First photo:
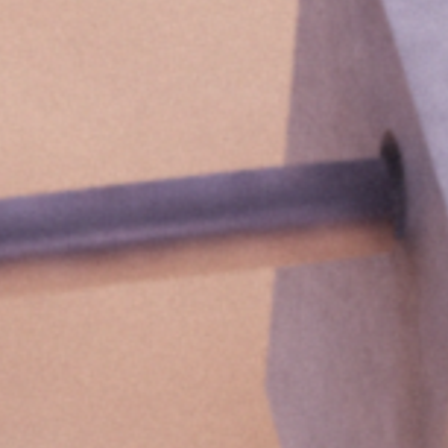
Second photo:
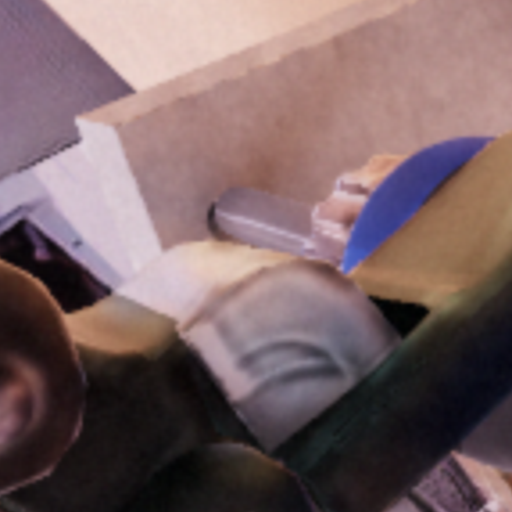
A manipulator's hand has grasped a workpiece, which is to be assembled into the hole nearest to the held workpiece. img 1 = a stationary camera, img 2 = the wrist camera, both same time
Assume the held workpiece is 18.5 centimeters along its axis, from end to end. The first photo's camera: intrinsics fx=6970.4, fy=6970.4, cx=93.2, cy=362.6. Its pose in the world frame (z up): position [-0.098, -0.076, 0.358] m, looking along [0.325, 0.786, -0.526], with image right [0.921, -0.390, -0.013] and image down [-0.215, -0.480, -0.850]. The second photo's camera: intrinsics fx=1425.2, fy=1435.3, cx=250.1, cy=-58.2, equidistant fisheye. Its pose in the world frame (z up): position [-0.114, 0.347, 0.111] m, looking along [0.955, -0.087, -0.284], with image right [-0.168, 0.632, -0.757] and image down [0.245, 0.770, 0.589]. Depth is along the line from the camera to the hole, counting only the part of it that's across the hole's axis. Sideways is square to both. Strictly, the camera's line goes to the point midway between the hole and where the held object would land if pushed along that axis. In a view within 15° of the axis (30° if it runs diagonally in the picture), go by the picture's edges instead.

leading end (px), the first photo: (387, 204)

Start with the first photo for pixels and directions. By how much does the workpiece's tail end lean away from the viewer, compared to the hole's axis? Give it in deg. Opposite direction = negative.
5
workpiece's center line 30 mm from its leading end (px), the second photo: (315, 238)
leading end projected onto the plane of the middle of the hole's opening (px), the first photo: (397, 203)
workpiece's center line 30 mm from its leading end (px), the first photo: (15, 244)
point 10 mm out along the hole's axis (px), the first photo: (271, 198)
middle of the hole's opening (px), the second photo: (235, 220)
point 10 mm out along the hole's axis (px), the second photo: (254, 227)
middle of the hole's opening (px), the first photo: (393, 184)
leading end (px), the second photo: (237, 210)
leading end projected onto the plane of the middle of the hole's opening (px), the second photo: (236, 210)
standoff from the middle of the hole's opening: 1 mm

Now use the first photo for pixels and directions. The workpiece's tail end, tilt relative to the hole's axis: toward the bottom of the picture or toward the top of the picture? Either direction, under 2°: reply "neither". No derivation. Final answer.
neither

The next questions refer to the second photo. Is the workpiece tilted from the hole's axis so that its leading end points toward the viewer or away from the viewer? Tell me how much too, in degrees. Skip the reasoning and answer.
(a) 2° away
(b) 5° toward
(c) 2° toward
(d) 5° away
b
